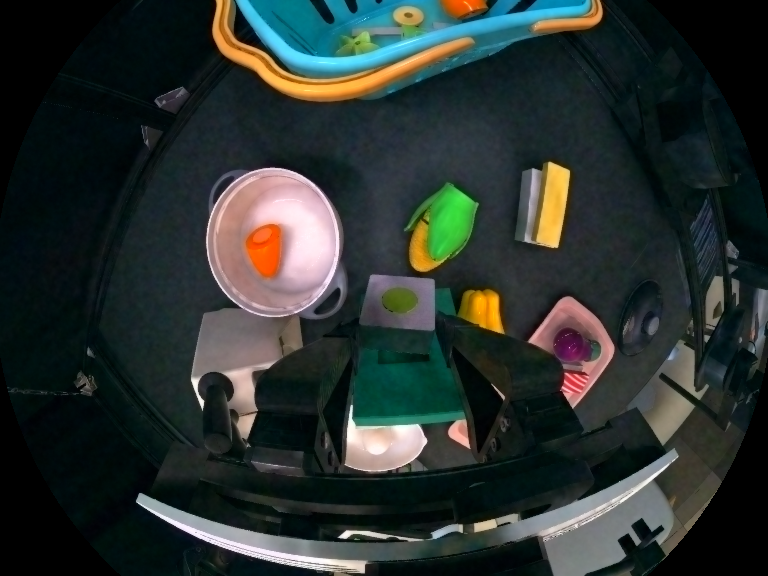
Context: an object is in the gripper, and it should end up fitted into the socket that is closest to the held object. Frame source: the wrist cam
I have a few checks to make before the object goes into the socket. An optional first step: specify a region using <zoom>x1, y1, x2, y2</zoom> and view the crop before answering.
<zoom>300, 270, 470, 440</zoom>
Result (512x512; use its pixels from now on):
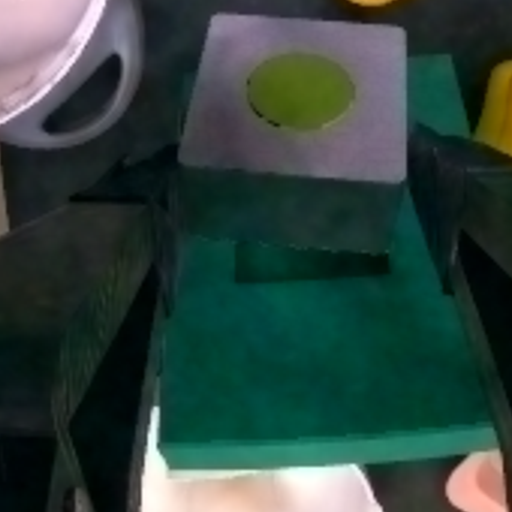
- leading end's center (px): [297, 167]
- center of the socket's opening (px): [308, 211]
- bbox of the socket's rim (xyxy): [228, 145, 397, 284]
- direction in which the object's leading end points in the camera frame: [0.02, 0.73, 0.69]
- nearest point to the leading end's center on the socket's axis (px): [302, 109]

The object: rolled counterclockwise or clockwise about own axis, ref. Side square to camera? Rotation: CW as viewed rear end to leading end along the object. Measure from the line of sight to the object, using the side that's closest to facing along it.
clockwise

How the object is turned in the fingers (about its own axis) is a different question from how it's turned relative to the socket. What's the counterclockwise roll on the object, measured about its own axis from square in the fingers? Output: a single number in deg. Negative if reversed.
-9

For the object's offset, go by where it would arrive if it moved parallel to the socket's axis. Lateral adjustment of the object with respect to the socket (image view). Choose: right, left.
Right

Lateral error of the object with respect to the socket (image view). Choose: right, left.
Left

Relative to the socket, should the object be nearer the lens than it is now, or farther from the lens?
Farther

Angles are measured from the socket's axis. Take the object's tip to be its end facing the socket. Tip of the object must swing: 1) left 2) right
2

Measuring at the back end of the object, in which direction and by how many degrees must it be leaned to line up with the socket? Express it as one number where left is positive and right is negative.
+4°

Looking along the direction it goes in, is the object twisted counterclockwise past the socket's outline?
No.

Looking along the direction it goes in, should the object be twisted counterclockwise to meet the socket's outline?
Yes.
